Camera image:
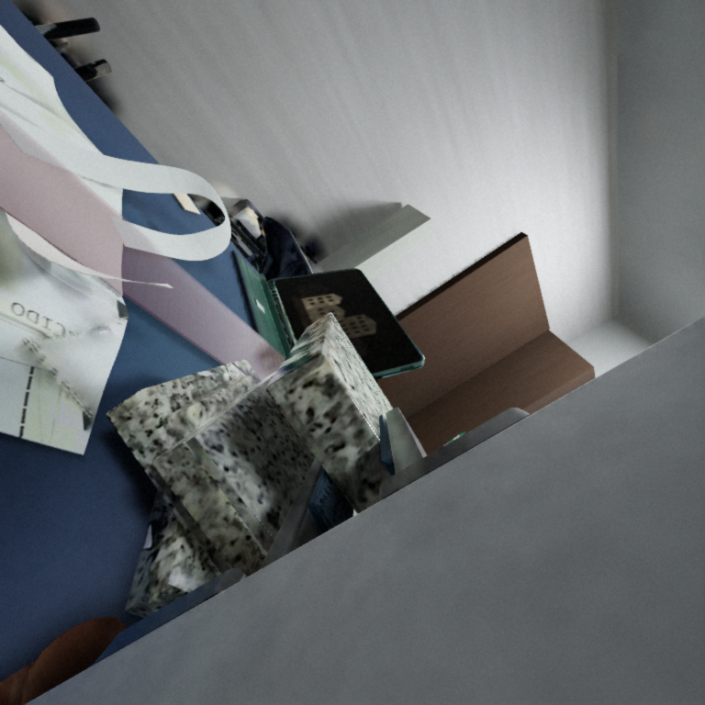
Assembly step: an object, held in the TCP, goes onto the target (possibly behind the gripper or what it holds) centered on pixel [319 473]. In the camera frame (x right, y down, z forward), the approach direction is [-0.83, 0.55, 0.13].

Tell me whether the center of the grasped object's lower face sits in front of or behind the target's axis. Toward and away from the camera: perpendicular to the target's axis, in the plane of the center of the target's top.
in front
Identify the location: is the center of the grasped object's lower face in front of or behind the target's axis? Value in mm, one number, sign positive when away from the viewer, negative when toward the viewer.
-6
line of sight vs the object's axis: 79 degrees
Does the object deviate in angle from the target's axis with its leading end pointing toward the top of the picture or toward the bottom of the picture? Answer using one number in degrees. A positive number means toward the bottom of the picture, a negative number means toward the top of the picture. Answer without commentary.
-1
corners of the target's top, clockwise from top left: [193, 435], [287, 363], [376, 491], [380, 684]
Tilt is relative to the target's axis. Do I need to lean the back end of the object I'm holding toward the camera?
Yes.
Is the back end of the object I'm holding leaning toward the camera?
No.
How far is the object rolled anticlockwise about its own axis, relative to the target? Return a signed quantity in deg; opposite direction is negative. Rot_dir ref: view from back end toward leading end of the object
6
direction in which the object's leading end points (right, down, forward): [-0.85, 0.53, 0.07]
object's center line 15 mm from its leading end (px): [377, 420]
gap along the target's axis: 29 mm
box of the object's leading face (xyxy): [263, 324, 444, 639]
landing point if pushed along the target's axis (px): [308, 462]
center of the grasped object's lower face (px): [352, 434]
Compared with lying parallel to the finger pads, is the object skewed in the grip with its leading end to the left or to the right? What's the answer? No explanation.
left
